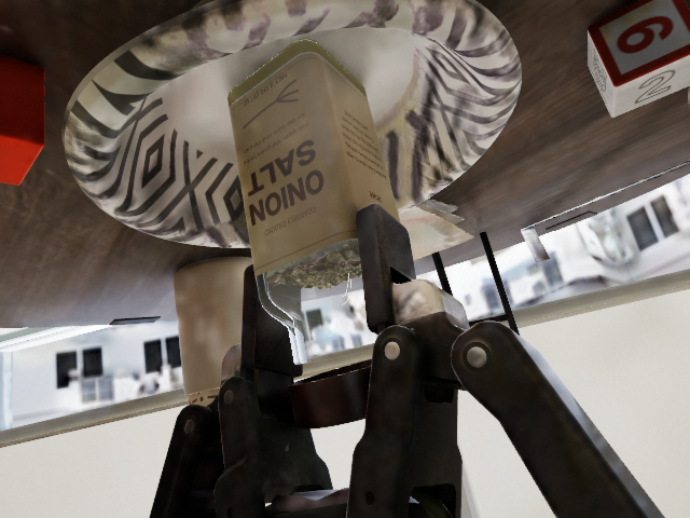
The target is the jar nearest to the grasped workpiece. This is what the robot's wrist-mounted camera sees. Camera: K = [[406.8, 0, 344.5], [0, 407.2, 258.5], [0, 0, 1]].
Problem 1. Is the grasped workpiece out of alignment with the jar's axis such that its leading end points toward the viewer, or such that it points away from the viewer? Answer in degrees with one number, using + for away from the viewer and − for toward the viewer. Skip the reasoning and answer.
-4

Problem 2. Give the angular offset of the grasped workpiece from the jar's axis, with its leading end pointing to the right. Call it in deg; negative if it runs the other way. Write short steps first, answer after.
Leading end at [355, 366]
10 mm back along its center line: [364, 398]
If it were straight, that would be at [362, 398]
The difference has a component of 1.7 px to the right
At about 3.22 px/mm, that's 1.7 / 3.22 = 0.5 mm
Its rear end leans asin(0.5 / 10) = 3° that way, so its leading end points to the left
Answer: -3

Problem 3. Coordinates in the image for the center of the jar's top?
[353, 351]

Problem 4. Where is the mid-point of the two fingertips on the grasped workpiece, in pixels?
[322, 243]

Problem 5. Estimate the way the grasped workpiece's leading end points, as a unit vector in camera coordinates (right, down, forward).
[-0.26, -0.94, 0.20]

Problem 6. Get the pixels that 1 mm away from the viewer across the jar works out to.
0.2

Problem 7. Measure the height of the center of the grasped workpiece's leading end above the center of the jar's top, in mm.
4.7 mm

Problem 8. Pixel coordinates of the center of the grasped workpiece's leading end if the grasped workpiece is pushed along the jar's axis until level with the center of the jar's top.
[352, 351]
